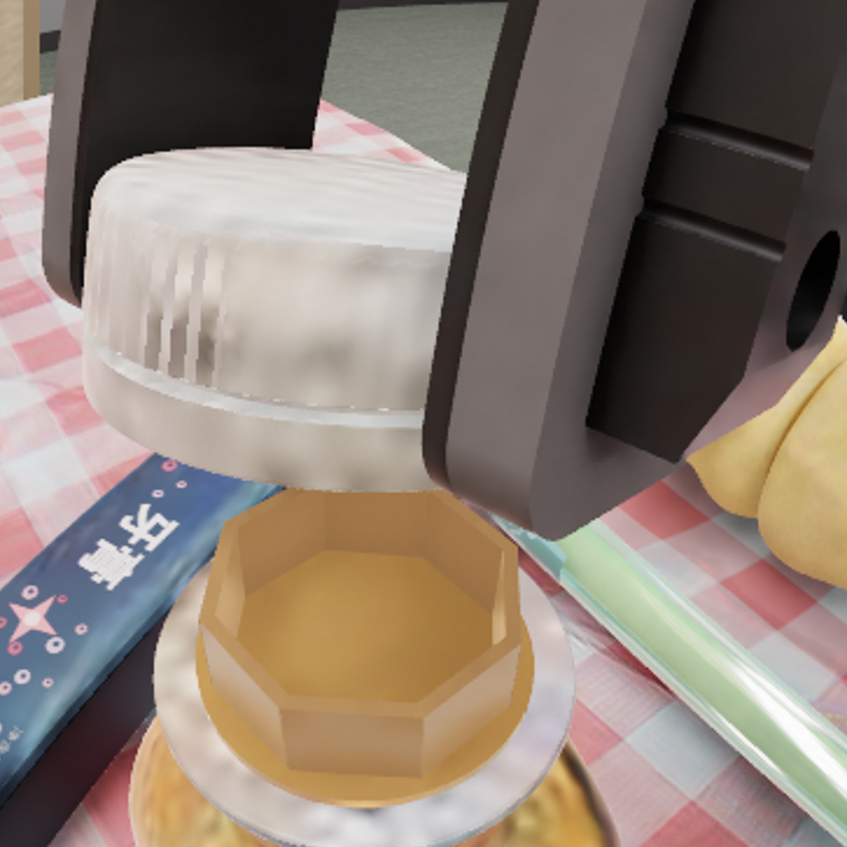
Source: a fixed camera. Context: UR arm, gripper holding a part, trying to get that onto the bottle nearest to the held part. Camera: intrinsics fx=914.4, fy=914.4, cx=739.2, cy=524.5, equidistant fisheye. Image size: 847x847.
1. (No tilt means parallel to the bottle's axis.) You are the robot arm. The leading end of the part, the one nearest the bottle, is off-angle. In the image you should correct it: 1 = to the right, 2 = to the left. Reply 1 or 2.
1

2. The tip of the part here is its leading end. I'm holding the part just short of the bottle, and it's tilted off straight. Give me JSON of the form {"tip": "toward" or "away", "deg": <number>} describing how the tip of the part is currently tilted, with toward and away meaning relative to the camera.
{"tip": "toward", "deg": 14.9}

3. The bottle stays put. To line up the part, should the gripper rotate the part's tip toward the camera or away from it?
Rotate the tip 14.9° away from the camera.

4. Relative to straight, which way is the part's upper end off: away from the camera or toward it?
Its upper end is off away from the camera.

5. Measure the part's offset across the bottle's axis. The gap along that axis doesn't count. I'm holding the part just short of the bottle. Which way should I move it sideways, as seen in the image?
Right.

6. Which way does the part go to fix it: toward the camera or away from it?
Away from the camera, 2.5 mm.

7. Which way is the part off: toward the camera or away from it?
Toward the camera, 2.5 mm.
